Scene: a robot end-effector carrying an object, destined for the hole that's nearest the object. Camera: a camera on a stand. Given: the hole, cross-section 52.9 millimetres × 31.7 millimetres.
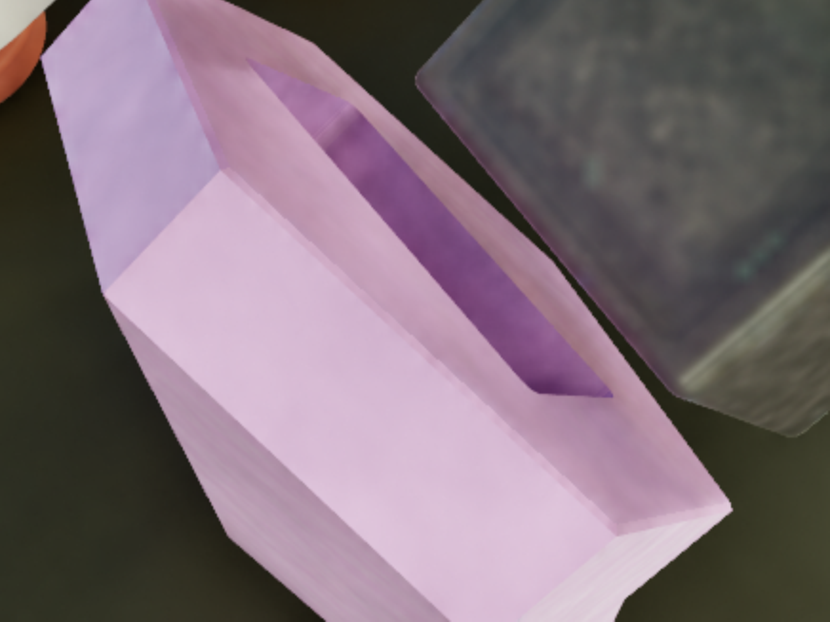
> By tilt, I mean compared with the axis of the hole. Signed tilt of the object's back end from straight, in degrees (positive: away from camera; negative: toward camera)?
-3.4°

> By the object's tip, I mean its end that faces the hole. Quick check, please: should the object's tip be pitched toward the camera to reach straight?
Yes

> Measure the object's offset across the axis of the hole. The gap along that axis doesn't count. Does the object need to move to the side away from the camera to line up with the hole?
Yes

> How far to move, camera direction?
5.5 mm away from the camera.

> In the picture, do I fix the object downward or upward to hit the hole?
Fix it upward in the picture.
